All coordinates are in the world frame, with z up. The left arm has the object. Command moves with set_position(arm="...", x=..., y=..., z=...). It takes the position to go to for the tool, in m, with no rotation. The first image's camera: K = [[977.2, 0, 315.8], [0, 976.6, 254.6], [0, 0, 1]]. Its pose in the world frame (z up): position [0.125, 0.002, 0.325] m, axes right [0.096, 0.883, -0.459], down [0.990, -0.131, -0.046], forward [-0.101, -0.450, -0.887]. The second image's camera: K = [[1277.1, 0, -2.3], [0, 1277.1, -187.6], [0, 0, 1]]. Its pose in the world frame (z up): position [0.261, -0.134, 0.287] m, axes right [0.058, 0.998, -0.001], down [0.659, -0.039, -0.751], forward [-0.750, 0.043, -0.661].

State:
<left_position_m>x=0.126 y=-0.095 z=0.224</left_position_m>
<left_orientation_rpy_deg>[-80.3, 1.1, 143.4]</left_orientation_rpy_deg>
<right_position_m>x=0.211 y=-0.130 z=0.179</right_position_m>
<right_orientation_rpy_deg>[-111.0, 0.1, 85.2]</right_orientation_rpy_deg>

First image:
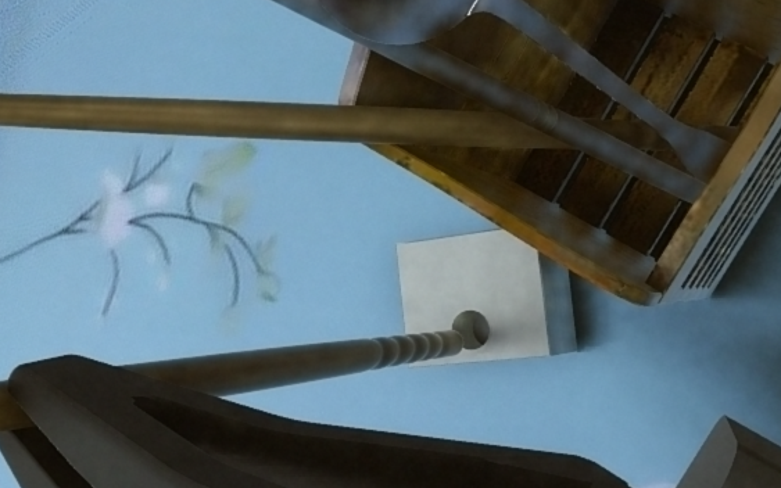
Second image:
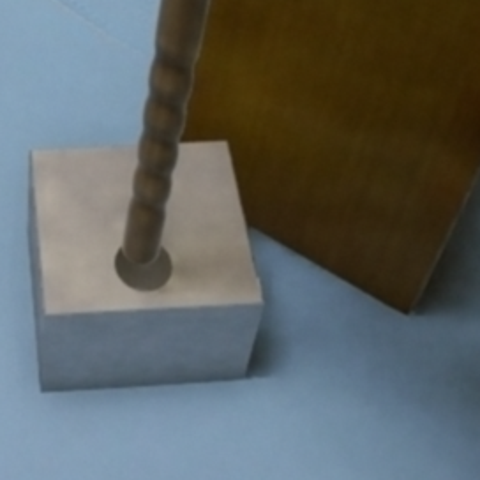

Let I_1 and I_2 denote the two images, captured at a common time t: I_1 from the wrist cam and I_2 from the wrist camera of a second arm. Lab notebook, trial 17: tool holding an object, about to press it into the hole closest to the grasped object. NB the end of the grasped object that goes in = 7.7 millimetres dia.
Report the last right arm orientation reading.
[-111.0, 0.1, 85.2]
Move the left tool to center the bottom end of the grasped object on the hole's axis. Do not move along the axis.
set_position(arm="left", x=0.123, y=-0.093, z=0.224)
